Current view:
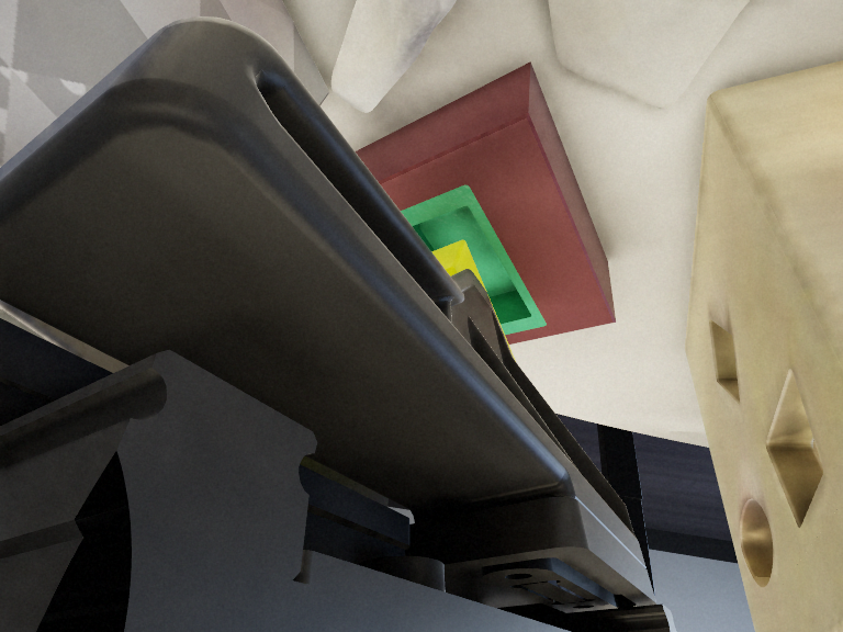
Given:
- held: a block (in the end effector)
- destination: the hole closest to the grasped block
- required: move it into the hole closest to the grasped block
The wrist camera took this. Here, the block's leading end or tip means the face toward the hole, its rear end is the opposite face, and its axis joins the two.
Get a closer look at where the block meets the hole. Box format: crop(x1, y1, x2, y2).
crop(320, 20, 650, 350)
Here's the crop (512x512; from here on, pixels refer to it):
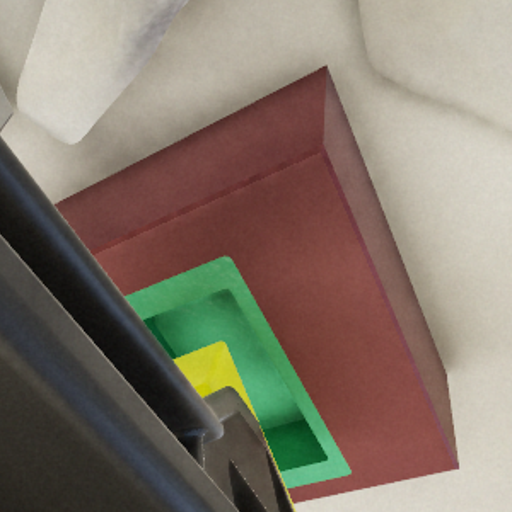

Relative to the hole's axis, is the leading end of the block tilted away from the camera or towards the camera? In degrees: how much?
24° away

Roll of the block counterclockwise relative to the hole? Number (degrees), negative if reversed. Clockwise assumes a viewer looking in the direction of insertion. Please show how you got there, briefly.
Across its leading end, its midline runs from (157, 494) to (274, 456)
Matched to the hole, that would run from (158, 496) to (273, 454)
So it's rolled about 2° clockwise
=> -2

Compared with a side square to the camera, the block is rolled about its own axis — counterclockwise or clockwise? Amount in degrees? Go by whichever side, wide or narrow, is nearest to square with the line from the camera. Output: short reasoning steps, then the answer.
Across its leading end, its midline runs from (157, 494) to (274, 456)
Square to the camera, that would run from (153, 460) to (276, 492)
So it's rolled about 36° counterclockwise
=> 36° counterclockwise

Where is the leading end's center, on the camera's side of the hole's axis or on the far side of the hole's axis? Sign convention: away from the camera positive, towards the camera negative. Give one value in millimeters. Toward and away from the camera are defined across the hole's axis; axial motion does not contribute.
1.6

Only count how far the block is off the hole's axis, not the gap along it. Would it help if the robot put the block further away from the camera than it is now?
No
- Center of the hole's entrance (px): (227, 399)
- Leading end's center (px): (214, 476)
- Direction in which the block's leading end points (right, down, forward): [0.18, -0.41, 0.90]
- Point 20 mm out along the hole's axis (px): (218, 457)
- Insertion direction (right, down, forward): [0.17, -0.74, 0.65]
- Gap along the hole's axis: 24.4 mm
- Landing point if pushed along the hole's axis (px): (225, 403)
